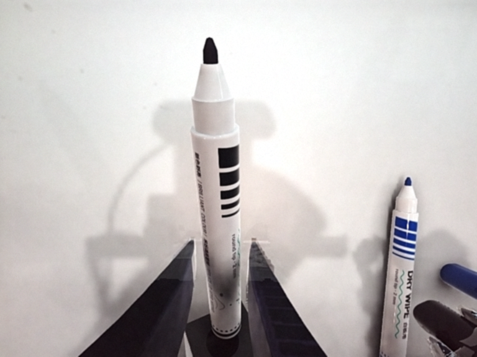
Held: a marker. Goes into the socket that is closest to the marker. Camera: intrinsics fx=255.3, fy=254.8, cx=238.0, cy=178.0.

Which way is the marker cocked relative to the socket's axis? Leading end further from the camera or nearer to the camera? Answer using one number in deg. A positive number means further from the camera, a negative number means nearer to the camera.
1
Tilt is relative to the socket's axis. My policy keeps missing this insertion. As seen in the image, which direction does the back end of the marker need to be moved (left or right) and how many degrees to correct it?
Right, 3 degrees
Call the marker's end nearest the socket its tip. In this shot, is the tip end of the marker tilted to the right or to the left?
It's tilted to the right.
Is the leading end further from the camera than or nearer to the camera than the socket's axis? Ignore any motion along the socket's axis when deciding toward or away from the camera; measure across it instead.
Further
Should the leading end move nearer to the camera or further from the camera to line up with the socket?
Nearer
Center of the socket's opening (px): (222, 341)
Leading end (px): (226, 328)
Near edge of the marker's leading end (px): (226, 341)
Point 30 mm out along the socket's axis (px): (223, 305)
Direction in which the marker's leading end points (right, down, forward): [0.01, 0.85, 0.53]
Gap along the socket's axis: 1 mm
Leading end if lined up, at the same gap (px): (222, 339)
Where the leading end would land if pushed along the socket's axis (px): (226, 329)
